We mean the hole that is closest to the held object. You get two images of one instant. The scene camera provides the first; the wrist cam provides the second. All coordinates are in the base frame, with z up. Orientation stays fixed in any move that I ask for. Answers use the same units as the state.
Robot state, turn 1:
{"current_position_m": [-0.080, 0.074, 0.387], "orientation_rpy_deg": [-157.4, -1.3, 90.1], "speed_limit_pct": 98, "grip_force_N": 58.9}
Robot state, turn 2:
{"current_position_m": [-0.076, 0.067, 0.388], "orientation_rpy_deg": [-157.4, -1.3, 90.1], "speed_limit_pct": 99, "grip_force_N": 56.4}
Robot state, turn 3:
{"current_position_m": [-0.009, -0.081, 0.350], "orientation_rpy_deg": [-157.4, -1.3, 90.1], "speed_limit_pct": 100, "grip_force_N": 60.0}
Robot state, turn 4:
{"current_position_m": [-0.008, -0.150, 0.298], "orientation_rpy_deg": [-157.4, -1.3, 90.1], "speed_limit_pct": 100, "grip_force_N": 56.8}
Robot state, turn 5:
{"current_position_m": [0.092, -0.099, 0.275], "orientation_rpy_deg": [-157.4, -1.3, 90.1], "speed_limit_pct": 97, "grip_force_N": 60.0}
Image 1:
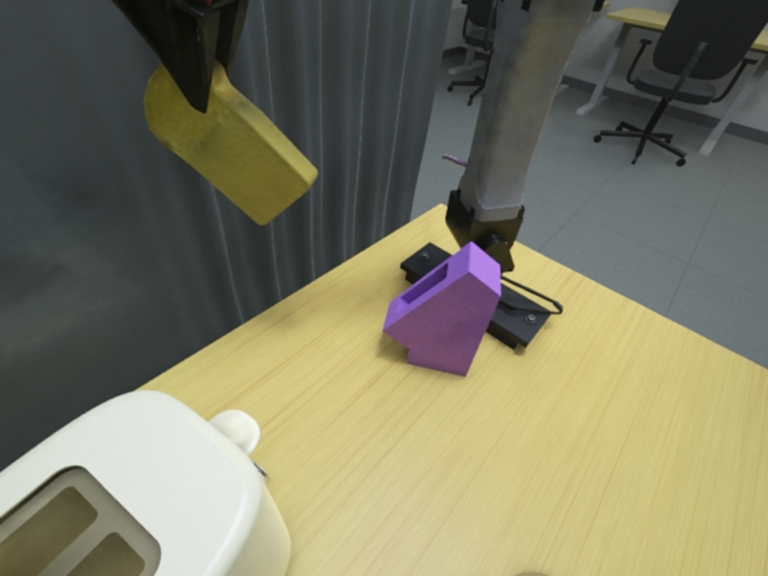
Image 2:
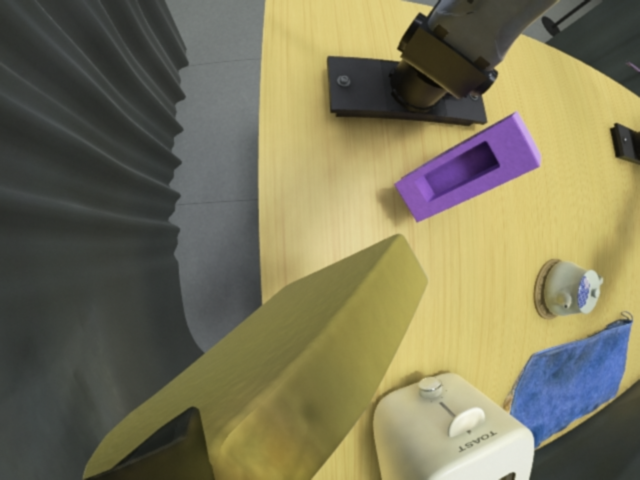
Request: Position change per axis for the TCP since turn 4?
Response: [0.100, 0.051, -0.023]

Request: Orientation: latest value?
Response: [-157.4, -1.3, 90.1]

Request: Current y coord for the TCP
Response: -0.099 m

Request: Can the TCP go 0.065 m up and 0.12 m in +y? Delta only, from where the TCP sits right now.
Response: [0.000, 0.120, 0.065]
